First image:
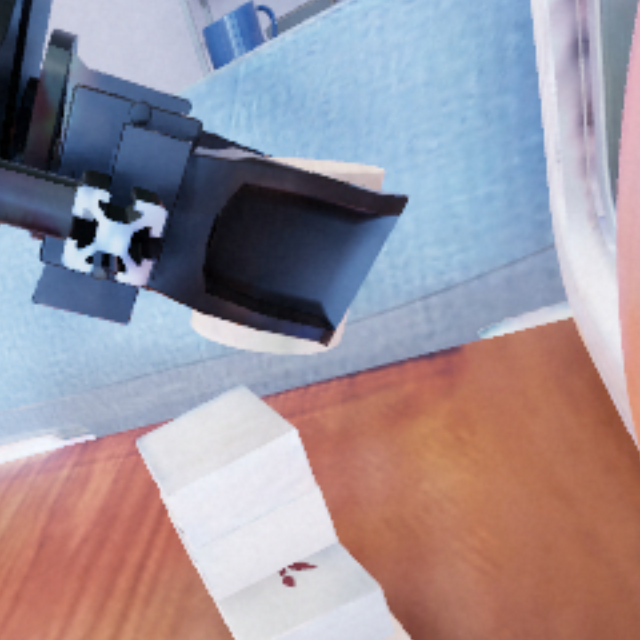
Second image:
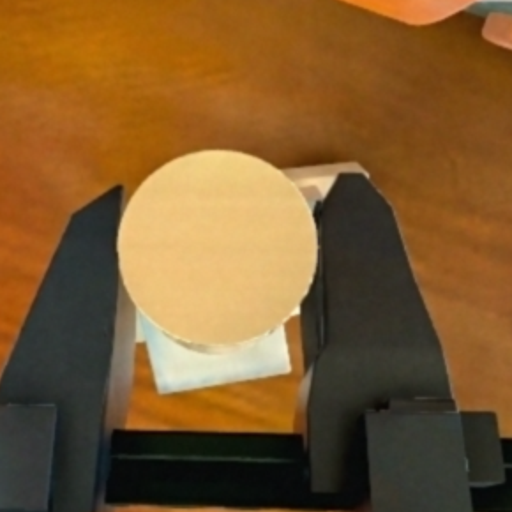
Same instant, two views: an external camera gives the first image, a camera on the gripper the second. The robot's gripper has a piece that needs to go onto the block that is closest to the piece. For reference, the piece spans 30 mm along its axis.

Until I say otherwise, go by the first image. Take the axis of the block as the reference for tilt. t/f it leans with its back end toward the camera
false
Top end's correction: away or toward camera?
toward
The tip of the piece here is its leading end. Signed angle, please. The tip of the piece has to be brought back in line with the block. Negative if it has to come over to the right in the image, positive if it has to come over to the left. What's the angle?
-29°
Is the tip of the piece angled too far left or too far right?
Too far left
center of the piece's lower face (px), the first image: (263, 330)
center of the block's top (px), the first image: (207, 435)
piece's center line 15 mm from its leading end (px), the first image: (279, 251)
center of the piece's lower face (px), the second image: (217, 275)
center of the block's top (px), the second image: (212, 326)
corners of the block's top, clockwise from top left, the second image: (129, 276), (271, 251), (292, 373), (157, 396)
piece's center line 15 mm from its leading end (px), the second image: (217, 262)
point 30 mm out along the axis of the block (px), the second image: (214, 397)
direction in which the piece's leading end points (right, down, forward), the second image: [0.04, 0.19, 0.98]
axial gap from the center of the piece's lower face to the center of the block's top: 17.6 mm
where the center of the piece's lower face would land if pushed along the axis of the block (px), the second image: (215, 246)
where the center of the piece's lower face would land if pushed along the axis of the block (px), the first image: (289, 402)
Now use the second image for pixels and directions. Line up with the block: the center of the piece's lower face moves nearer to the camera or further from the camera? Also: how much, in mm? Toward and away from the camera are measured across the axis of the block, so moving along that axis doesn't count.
18.6 mm further
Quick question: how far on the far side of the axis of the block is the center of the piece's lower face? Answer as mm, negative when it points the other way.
-18.6
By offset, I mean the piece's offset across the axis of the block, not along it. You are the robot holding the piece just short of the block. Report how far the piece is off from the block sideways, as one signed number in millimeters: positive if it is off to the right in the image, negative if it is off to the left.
+1.3 mm
